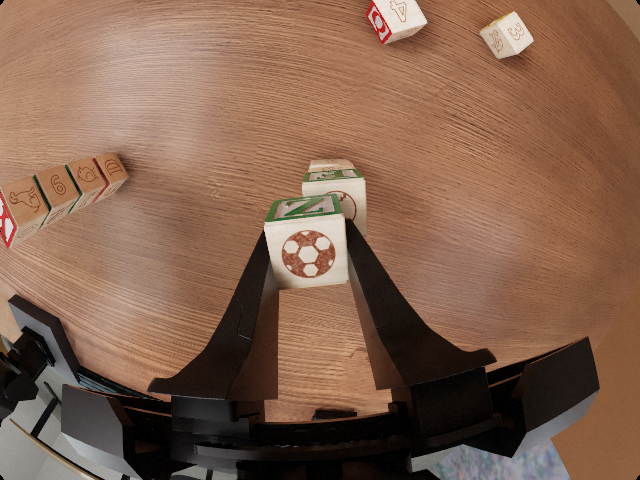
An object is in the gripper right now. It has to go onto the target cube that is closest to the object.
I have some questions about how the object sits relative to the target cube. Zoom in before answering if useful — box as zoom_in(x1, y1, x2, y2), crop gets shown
zoom_in(200, 70, 430, 300)
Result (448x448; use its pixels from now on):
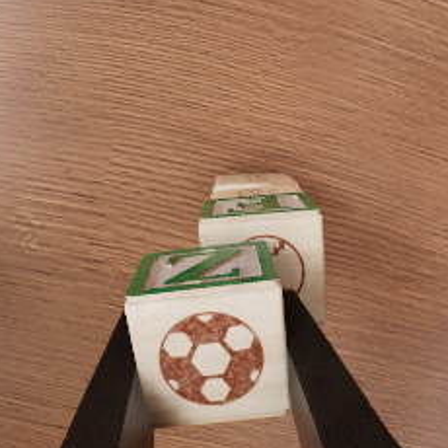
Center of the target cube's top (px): (265, 274)
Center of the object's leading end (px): (212, 304)
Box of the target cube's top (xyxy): [196, 208, 327, 336]
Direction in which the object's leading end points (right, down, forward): [-0.02, -0.41, 0.91]
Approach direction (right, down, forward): [-0.02, -0.39, 0.92]
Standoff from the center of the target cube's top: 1 mm
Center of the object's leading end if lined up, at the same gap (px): (265, 275)
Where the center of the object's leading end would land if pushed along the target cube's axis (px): (212, 303)
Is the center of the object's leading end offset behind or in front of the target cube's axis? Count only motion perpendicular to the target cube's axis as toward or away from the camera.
Behind
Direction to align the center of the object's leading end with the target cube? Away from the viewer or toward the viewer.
Toward
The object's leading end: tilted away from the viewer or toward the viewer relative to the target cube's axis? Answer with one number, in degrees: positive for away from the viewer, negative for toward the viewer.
-1
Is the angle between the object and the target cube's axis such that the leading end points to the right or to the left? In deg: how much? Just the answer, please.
0 deg
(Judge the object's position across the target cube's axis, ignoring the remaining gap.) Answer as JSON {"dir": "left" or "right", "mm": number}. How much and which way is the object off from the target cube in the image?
{"dir": "left", "mm": 13}
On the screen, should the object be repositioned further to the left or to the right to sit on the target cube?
It should be repositioned further to the right.
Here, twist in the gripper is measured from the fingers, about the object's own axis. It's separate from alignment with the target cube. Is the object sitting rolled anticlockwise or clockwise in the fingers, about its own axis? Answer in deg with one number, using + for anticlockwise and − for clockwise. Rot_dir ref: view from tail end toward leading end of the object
0
